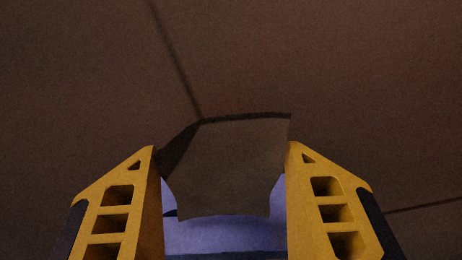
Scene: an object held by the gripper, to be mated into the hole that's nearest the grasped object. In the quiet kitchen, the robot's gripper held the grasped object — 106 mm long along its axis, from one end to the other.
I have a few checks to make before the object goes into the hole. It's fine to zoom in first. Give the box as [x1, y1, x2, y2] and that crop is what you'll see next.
[120, 40, 340, 260]
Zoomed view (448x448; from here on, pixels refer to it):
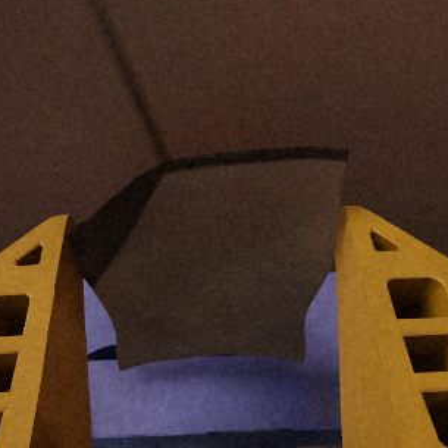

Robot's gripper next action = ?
Shift the object 10 mm left and 6 mm to the far side. Then push it straight in.

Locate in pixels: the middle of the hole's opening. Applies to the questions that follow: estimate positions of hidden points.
(179, 347)

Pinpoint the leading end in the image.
(211, 360)

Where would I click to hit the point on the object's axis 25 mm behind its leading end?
(212, 329)

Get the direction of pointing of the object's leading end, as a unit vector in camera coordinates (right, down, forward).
[-0.03, 0.57, 0.82]

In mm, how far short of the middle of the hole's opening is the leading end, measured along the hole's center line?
5 mm

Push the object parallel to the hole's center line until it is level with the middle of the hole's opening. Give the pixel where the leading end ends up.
(211, 366)
